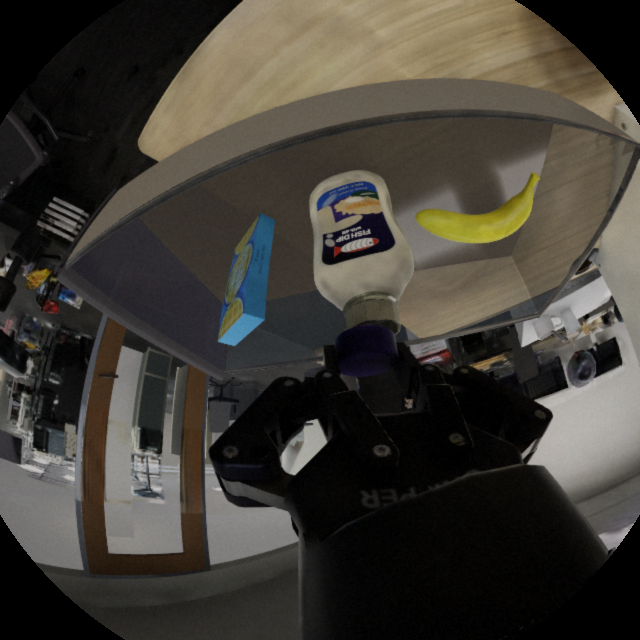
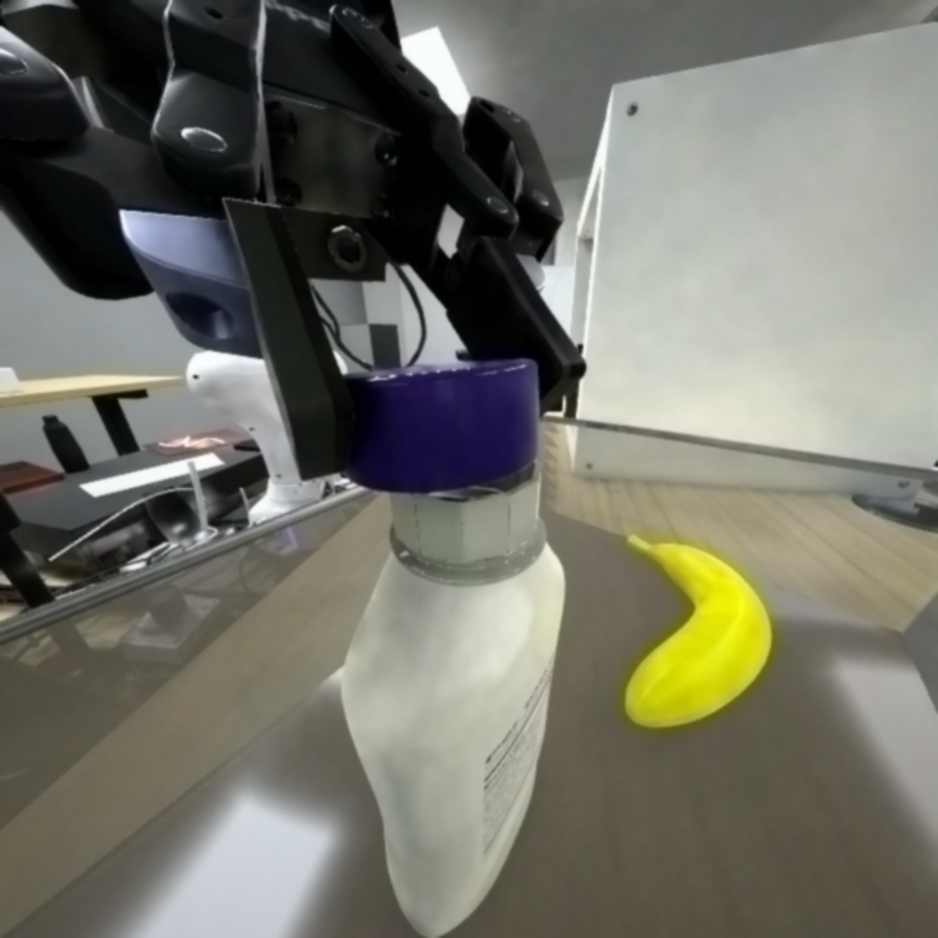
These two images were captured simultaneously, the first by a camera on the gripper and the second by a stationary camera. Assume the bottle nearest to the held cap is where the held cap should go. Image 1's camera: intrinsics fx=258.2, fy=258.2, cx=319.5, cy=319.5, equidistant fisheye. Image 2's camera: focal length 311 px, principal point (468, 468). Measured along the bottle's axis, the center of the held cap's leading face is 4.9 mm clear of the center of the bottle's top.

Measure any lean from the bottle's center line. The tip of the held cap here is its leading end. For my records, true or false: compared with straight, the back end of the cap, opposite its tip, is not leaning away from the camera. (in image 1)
True

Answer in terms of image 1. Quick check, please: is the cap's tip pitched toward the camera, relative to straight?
No

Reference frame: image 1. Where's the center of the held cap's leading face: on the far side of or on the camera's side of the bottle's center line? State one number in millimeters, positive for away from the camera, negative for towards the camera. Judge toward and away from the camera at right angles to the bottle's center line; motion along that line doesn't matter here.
0.2

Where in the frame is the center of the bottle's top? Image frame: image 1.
(374, 332)

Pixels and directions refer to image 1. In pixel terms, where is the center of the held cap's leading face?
(364, 340)

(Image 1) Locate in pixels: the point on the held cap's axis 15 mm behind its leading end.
(366, 362)

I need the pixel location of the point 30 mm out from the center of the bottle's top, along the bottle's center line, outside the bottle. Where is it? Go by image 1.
(381, 376)

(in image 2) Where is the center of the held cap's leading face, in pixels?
(440, 453)

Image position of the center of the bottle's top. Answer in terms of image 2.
(464, 464)

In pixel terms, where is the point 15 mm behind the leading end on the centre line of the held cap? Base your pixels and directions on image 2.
(431, 381)

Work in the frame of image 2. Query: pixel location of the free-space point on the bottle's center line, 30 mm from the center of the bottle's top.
(459, 324)

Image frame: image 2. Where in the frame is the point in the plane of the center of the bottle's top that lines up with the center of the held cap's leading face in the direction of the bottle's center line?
(441, 474)

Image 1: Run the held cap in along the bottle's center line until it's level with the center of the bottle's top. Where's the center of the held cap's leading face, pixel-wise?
(363, 334)

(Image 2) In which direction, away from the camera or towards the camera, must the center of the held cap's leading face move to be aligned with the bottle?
away
